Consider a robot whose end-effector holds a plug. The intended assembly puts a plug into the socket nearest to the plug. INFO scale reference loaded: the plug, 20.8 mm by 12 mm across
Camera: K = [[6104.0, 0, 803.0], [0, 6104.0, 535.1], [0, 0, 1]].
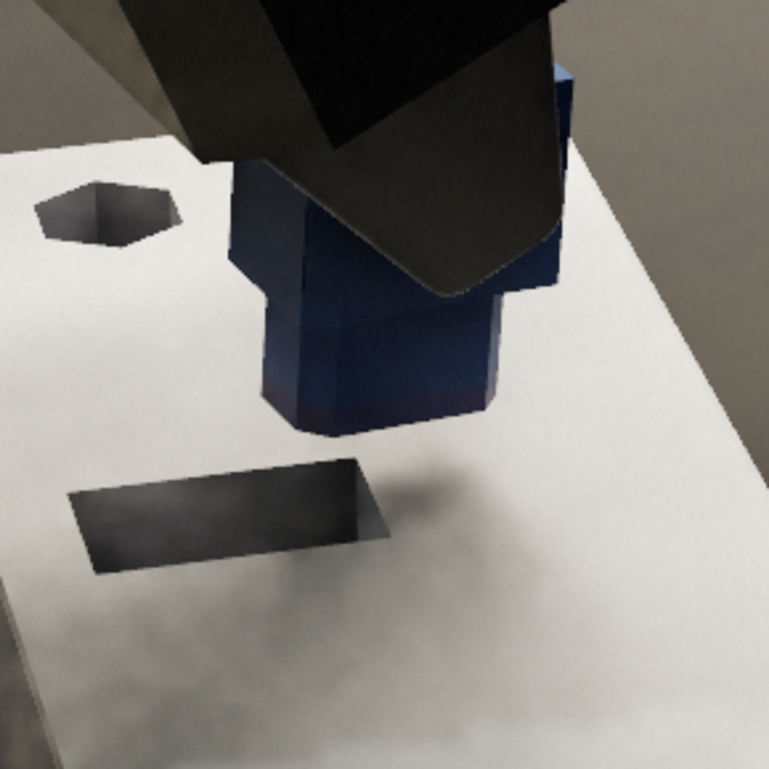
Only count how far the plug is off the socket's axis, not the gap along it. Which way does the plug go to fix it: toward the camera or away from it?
Toward the camera, 5.0 mm.
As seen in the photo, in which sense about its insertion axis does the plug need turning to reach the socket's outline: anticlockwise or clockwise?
clockwise
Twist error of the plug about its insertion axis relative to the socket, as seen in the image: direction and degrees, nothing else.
counterclockwise 15°
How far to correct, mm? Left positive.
11.7 mm
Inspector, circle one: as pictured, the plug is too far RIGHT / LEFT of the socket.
Right
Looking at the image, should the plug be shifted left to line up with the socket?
Yes
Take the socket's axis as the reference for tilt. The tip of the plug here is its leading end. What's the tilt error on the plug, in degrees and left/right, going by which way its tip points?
5° left
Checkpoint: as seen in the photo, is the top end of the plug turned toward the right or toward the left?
right
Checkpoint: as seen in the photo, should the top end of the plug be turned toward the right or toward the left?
left
